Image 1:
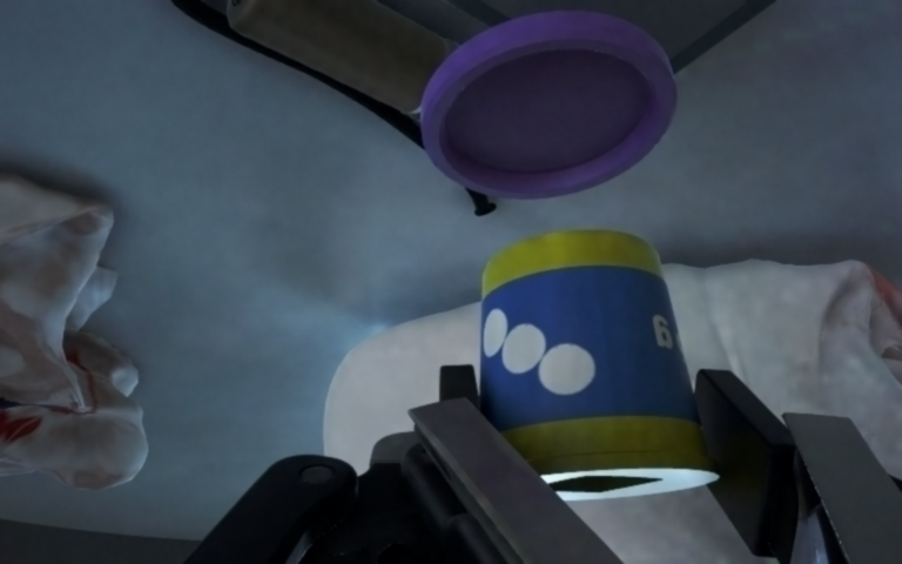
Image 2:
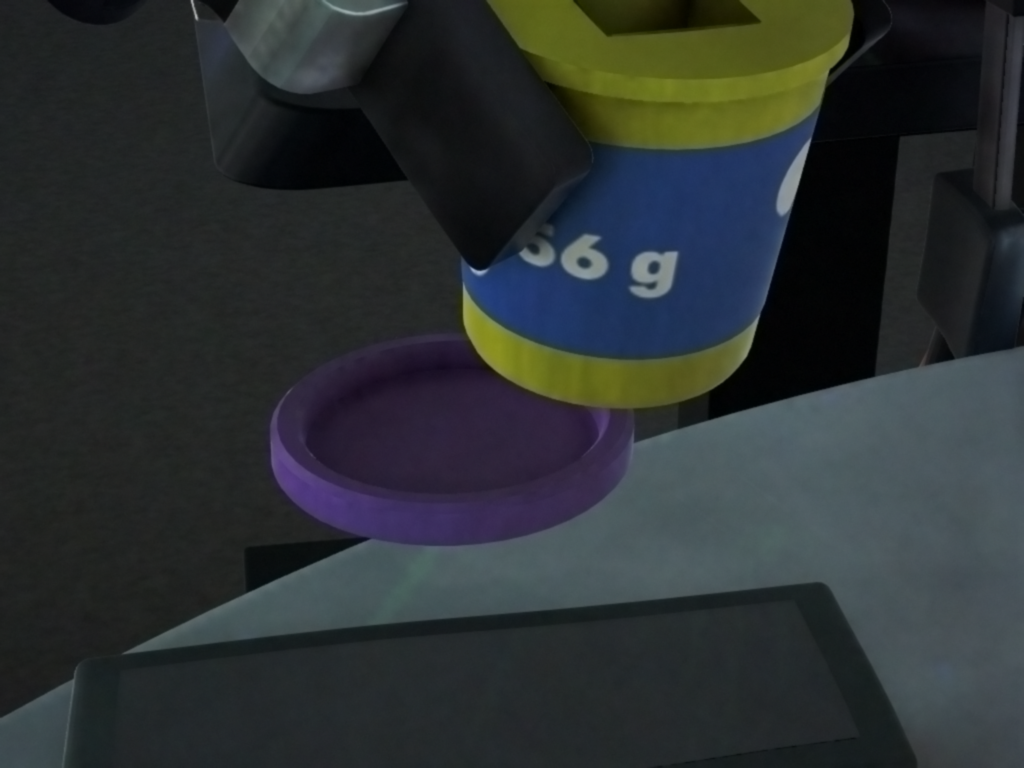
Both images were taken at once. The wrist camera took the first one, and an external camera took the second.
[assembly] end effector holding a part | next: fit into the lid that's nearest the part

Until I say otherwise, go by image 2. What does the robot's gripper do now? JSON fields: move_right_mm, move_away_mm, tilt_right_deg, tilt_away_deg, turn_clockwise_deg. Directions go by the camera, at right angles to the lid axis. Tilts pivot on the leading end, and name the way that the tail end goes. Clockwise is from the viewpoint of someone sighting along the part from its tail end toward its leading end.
{"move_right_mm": -21.1, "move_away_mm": 12.6, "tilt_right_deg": -4, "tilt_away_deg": 5, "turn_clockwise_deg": 0}
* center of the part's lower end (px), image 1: (569, 265)
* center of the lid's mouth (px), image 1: (547, 129)
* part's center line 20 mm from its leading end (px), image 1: (578, 353)
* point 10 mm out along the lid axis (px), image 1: (553, 169)
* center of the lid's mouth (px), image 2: (451, 412)
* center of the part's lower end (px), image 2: (606, 330)
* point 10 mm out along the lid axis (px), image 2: (448, 347)
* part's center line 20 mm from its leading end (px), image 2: (620, 193)
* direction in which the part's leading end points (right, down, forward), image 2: [-0.06, 0.84, 0.54]
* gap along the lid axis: 18.4 mm
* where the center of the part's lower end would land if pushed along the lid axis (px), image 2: (606, 454)
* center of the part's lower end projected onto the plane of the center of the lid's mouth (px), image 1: (558, 195)
